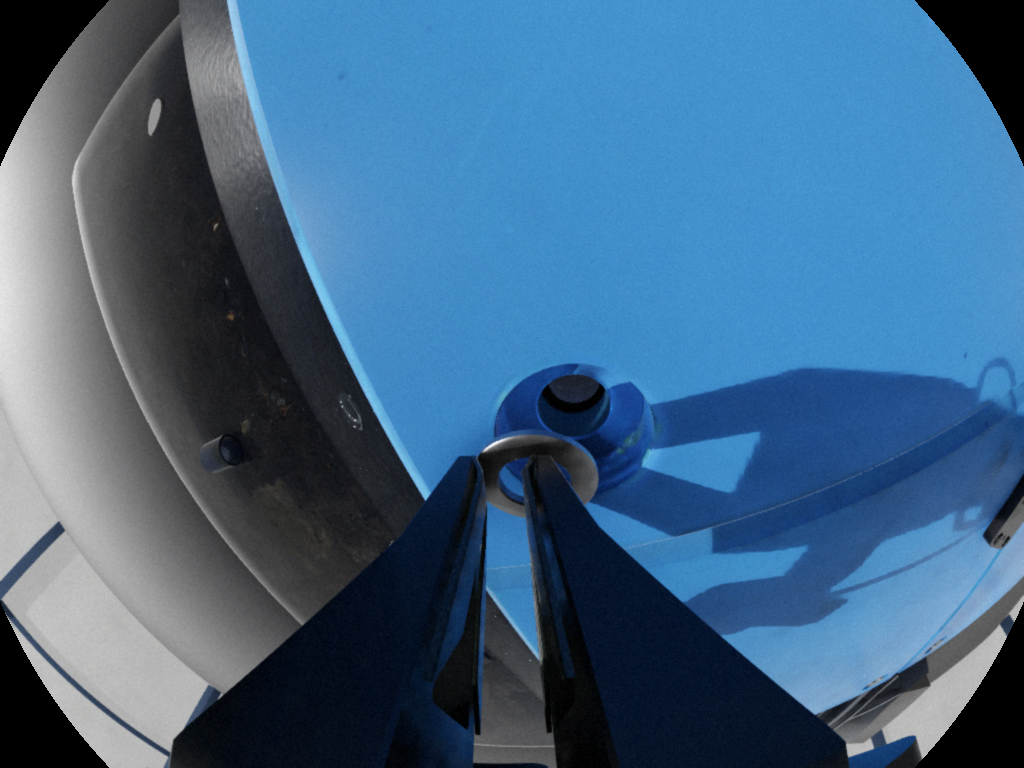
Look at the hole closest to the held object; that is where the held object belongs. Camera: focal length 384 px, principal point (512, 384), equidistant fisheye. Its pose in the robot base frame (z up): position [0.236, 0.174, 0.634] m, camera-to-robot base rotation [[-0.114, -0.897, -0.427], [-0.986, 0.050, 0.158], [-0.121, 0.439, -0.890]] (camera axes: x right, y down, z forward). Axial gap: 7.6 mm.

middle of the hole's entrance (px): (575, 438)
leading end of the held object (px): (535, 475)
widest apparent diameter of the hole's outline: 159 px
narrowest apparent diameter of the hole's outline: 132 px
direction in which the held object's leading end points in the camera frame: [0.12, -0.55, 0.82]
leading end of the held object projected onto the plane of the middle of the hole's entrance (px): (537, 456)
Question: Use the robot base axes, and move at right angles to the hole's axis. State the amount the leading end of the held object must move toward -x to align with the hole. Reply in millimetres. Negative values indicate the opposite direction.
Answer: -5.2
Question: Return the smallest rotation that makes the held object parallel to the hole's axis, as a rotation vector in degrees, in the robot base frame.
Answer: [1, 8, 0]
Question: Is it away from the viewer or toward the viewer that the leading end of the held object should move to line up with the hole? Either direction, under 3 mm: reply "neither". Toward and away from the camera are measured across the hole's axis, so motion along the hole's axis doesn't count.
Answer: toward
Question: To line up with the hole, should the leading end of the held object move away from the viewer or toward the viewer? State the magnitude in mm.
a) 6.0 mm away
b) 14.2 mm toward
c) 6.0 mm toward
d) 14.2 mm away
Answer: c
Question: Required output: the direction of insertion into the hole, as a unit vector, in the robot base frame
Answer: [0.00, 0.00, -1.00]
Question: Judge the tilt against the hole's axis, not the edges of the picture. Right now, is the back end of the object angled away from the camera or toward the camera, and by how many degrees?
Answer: Away from the camera, 7.6 degrees
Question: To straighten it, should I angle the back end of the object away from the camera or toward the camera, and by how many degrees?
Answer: Toward the camera, 7.6 degrees
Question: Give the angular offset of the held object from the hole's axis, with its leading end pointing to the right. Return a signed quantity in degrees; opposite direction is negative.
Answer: 0.2
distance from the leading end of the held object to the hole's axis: 11.0 mm
